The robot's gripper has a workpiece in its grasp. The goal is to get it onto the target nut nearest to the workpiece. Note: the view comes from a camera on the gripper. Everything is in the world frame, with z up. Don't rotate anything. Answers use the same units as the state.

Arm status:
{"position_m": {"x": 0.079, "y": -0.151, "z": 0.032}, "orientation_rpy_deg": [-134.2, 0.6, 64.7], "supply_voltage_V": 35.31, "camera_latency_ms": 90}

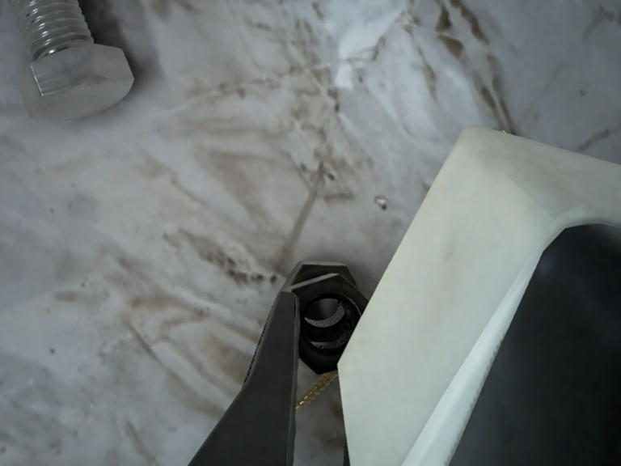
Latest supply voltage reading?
35.31 V
